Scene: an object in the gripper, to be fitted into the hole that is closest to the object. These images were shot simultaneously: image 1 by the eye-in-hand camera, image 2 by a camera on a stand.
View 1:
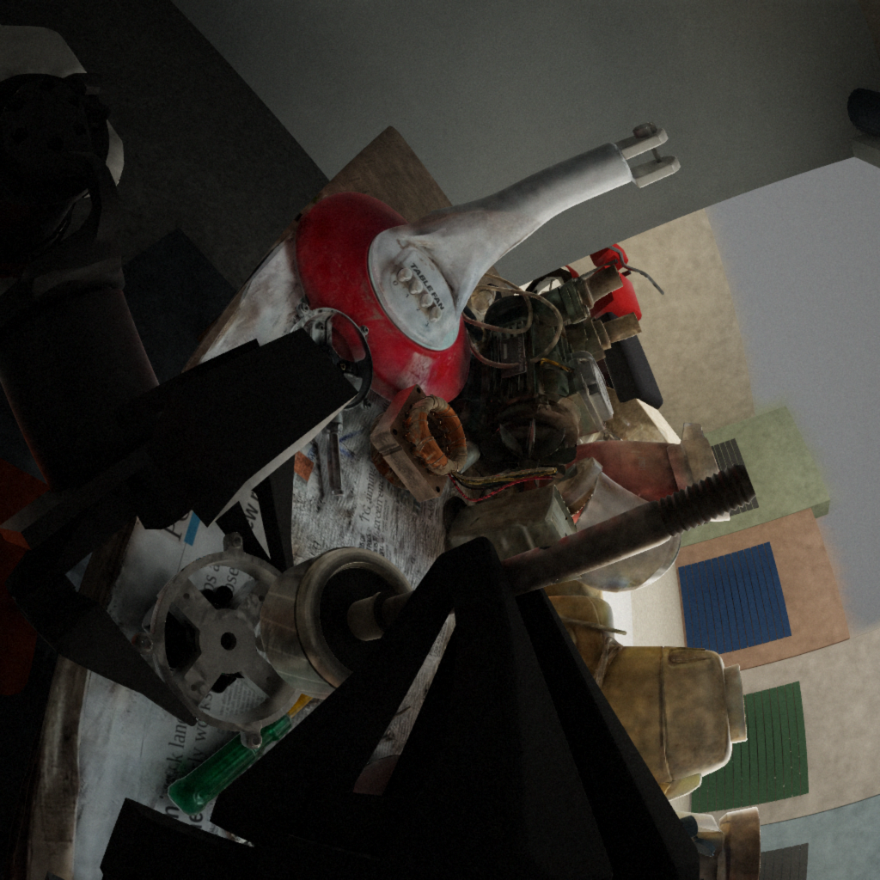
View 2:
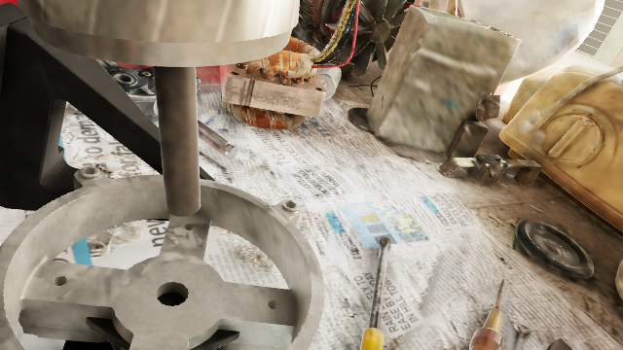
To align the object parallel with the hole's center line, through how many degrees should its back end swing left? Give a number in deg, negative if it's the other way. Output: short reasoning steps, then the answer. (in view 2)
Leading end at (183, 206)
30 mm back along its center line: (175, 84)
If it were straight, that would be at (200, 88)
The difference has a component of 25.1 px left
At about 5.32 px/mm, that's 25.1 / 5.32 = 4.7 mm
Its back end leans asin(4.7 / 30) = 9° that way, so its leading end points right
Answer: -9
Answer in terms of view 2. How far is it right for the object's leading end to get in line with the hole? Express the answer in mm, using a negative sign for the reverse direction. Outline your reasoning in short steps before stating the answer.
Leading end at (183, 206), hole at (172, 293)
Gap along the axis ≈ 30.5 mm
Pushed straight in, it lands at (171, 293)
Its miss has a component of 1.5 px left
Scale that way ≈ 3.84 px/mm
Offset = 1.5 / 3.84 = 0.4 mm
Answer: 0.4
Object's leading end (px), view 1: (264, 642)
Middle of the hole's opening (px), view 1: (228, 641)
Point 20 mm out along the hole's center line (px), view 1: (251, 642)
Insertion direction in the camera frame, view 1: [-0.81, 0.30, 0.50]
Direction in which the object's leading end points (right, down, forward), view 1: [-0.73, 0.43, 0.53]
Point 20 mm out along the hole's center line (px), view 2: (180, 239)
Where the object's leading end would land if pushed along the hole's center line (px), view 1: (228, 640)
